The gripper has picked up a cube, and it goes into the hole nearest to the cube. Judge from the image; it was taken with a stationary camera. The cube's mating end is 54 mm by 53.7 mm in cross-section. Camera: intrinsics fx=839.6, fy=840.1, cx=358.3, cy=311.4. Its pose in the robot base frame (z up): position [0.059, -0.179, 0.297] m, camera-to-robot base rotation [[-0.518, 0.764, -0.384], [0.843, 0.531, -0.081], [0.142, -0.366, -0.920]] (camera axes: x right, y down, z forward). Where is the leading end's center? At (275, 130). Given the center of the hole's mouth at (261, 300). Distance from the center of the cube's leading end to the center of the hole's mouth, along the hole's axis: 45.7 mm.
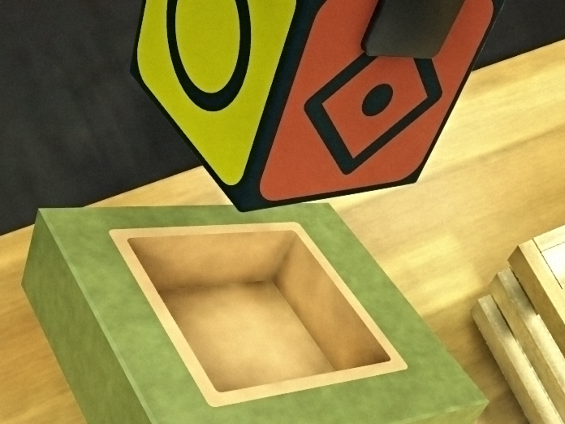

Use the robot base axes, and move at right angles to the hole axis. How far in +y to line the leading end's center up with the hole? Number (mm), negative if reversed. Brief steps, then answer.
Move right ≈ 13.9 mm, along [-0.23, 0.96, -0.14]
Move away from the camera ≈ -5.5 mm, along [-0.81, -0.27, -0.51]
y: 13.9 × 0.96 + -5.5 × -0.27 = 14.8 mm
Answer: 14.8

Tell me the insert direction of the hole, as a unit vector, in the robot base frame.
[0.53, 0.00, -0.85]

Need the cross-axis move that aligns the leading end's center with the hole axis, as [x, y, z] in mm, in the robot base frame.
[1.3, 14.9, 0.8]

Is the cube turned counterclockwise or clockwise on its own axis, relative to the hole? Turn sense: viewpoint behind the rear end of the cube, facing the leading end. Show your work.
Across its leading end, its midline runs from (179, 139) to (357, 121)
Matched to the hole, that would run from (175, 134) to (360, 125)
So it's rolled about 4° counterclockwise
Answer: counterclockwise

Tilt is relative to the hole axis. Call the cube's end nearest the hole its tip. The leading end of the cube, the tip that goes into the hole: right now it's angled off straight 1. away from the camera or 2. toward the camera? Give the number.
1

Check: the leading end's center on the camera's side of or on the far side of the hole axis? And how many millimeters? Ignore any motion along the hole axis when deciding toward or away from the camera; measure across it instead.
5.5 mm to the far side

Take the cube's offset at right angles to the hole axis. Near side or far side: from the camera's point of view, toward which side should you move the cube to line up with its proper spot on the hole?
Near side
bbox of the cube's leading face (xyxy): [126, 64, 418, 216]
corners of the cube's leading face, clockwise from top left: (126, 72), (302, 64), (418, 185), (239, 216)
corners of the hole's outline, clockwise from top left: (125, 237), (294, 229), (392, 360), (217, 393)
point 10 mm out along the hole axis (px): (273, 272)
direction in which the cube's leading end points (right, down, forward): [-0.33, 0.69, 0.64]
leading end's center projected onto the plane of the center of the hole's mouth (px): (219, 269)
